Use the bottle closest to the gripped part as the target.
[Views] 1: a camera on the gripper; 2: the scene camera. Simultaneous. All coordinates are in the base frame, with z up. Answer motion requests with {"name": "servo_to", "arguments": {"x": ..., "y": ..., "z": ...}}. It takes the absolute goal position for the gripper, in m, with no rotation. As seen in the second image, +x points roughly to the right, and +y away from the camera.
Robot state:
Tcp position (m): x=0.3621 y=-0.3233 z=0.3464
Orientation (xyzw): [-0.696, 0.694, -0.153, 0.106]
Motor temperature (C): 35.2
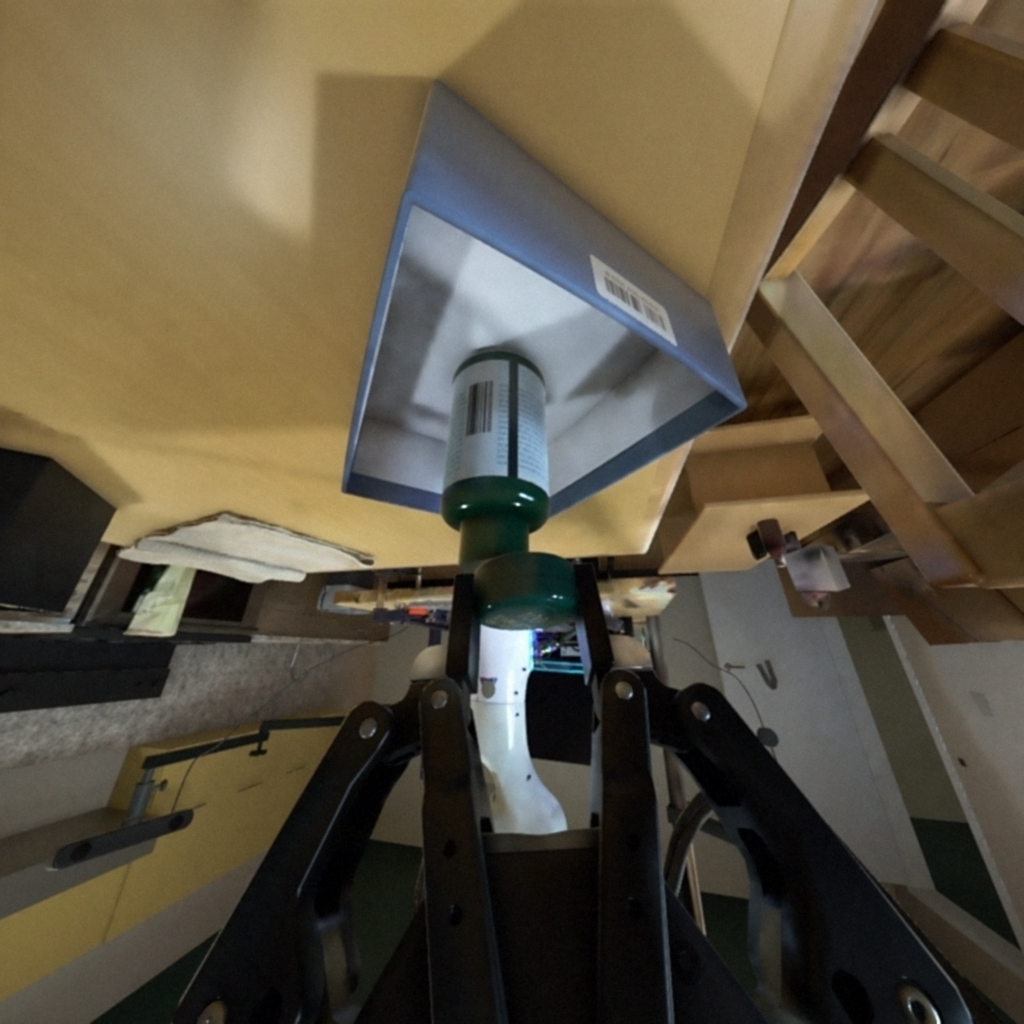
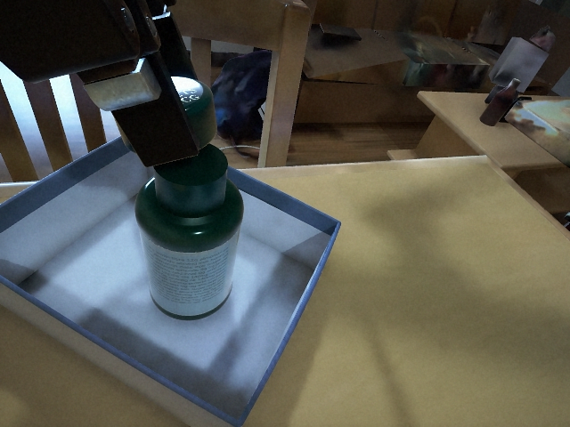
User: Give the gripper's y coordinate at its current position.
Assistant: -0.3233
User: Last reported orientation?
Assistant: [-0.696, 0.694, -0.153, 0.106]
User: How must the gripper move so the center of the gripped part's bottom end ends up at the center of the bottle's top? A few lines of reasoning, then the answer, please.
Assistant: Now at x=0.3621 y=-0.3233 z=0.3464
Move by x=0.0088 y=-0.0133 z=-0.0040
x: 0.3621 + 0.0088 = 0.3709
y: -0.3233 - 0.0133 = -0.3366
z: 0.3464 - 0.0040 = 0.3424
So: {"name": "servo_to", "arguments": {"x": 0.3709, "y": -0.3366, "z": 0.3424}}
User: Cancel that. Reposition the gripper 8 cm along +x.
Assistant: {"name": "servo_to", "arguments": {"x": 0.4421, "y": -0.3233, "z": 0.3464}}
